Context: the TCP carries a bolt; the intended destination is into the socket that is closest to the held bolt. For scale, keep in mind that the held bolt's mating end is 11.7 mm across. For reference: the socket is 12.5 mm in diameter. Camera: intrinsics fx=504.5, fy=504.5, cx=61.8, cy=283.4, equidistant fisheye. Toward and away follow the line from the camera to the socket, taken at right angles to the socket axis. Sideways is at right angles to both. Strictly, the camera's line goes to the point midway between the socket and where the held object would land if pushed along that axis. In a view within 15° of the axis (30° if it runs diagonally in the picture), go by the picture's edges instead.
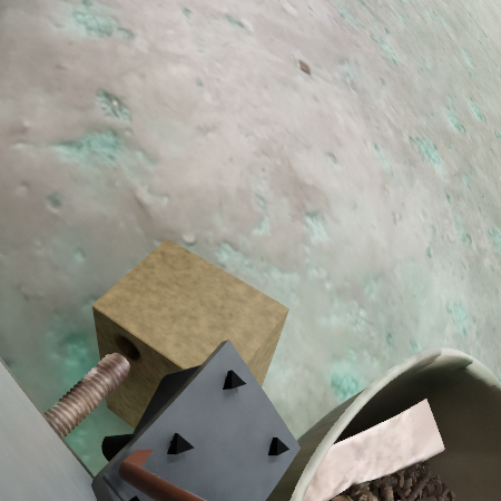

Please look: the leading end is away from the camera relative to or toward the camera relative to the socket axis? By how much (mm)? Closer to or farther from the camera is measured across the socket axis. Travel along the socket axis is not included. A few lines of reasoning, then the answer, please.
Leading end at (121, 361), socket at (127, 348)
Gap along the axis ≈ 4.7 mm
Pushed straight in, it lands at (129, 353)
Its miss has a component of 2.4 px away from the camera
Scale that way ≈ 1.02 px/mm
Offset = 2.4 / 1.02 = 2.4 mm
Answer: Away, 2.4 mm

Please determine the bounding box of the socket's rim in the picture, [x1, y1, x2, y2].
[115, 335, 140, 360]

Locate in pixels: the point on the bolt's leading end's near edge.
(125, 357)

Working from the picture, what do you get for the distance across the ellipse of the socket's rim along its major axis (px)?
33 px

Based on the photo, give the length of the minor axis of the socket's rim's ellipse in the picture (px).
13 px

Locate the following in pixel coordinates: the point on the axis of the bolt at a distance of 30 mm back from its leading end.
(66, 413)

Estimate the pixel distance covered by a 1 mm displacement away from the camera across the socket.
1.0

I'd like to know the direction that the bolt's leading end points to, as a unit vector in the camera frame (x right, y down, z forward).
[0.70, -0.57, 0.43]

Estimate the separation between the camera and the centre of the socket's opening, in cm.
19.4 cm

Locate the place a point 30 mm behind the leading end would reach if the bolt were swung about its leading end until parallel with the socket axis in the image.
(66, 414)
